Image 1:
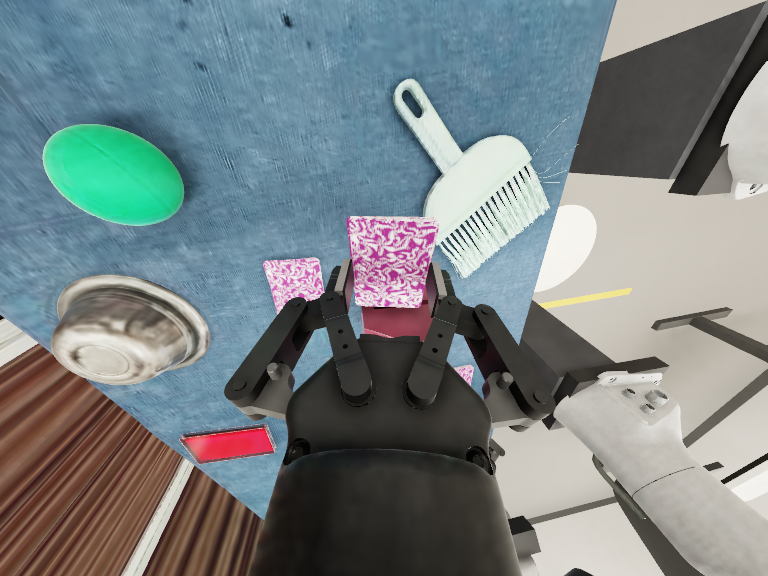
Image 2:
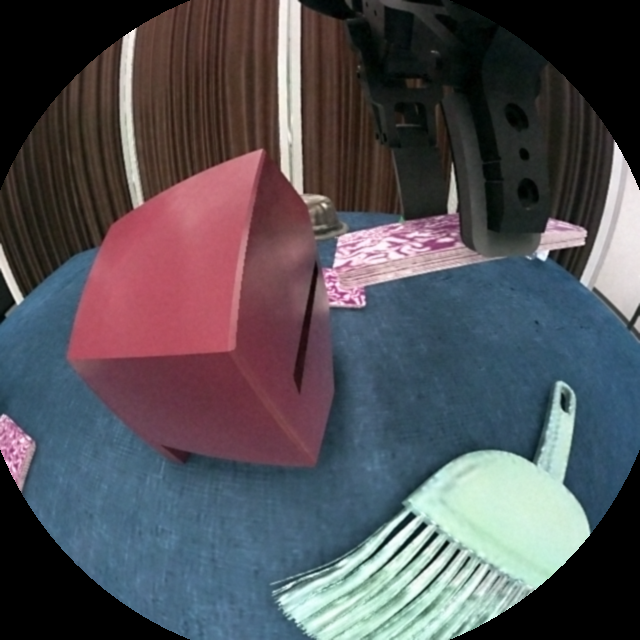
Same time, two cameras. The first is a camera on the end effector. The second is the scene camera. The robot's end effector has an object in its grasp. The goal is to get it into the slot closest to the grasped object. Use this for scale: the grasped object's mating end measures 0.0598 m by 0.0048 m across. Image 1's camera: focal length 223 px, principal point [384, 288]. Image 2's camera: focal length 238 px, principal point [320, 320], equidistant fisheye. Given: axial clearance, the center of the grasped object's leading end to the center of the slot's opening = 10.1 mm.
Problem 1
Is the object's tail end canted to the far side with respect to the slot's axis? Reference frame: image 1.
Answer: No
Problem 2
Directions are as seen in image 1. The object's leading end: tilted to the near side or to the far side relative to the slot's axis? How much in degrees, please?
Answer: 5° to the far side
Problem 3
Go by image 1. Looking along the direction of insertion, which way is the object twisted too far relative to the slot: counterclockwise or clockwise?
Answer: clockwise
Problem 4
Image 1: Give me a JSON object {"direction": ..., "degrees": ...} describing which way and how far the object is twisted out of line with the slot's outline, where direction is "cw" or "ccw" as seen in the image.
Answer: {"direction": "cw", "degrees": 10}
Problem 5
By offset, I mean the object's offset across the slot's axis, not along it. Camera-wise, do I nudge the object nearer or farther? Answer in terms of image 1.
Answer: farther
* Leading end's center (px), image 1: [388, 305]
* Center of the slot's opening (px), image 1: [404, 304]
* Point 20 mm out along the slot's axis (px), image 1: [406, 289]
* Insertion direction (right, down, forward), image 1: [-0.03, 0.74, 0.67]
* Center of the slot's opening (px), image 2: [309, 306]
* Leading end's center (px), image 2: [337, 254]
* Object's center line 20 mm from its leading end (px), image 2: [392, 241]
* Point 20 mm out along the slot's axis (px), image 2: [373, 298]
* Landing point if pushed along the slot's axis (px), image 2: [309, 258]
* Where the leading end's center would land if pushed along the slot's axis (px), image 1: [387, 312]
